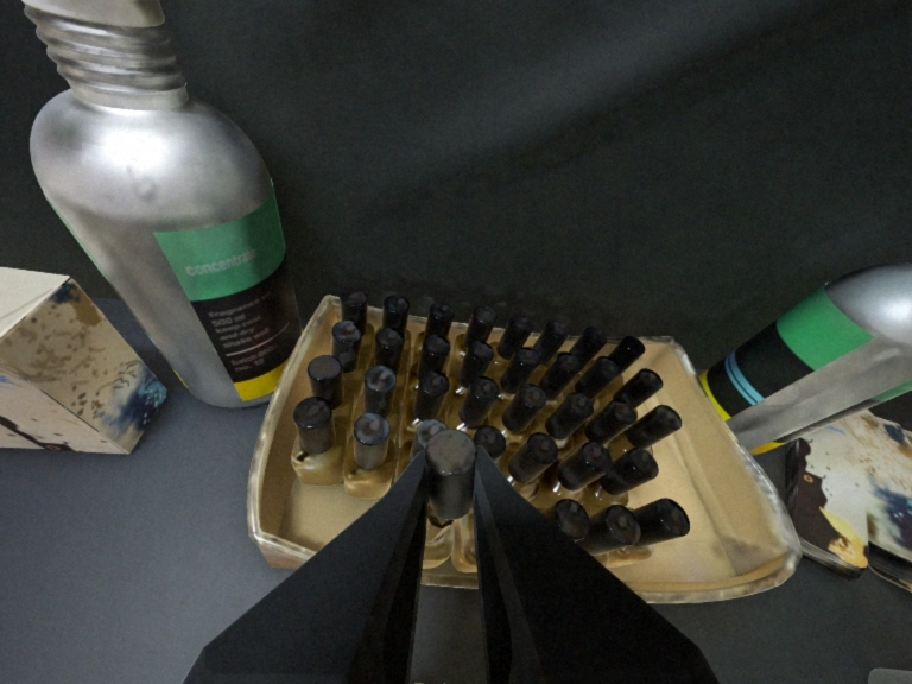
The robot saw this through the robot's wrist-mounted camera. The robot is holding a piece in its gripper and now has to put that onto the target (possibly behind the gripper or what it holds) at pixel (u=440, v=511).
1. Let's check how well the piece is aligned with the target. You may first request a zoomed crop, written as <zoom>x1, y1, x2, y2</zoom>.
<zoom>380, 400, 530, 550</zoom>
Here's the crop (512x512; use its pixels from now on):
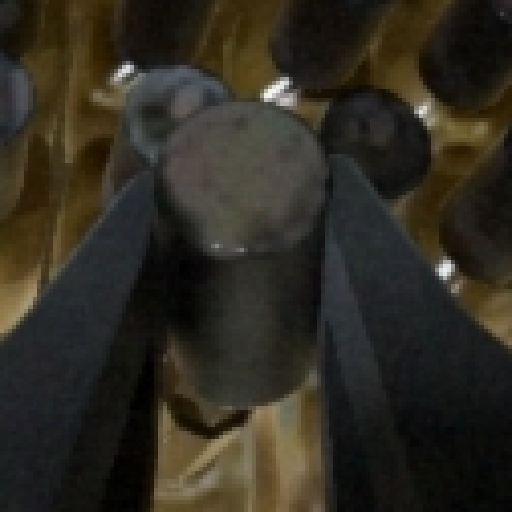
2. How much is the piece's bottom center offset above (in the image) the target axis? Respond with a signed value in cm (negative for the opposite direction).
0.00
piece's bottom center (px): (245, 333)
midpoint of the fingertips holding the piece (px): (240, 216)
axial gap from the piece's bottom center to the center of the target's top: 1.99 cm
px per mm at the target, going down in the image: 9.5
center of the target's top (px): (208, 382)
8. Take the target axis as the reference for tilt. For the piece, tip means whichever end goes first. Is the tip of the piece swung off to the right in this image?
Yes.
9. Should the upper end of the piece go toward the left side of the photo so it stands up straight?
No
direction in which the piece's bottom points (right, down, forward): [0.00, 0.78, 0.63]
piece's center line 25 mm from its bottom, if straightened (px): (304, 251)
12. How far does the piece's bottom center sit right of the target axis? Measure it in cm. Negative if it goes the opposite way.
0.01
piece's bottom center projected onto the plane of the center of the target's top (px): (209, 382)
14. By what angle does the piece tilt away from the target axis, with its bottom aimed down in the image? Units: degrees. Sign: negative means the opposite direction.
10
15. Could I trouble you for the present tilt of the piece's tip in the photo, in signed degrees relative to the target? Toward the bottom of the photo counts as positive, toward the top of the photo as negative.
+10°
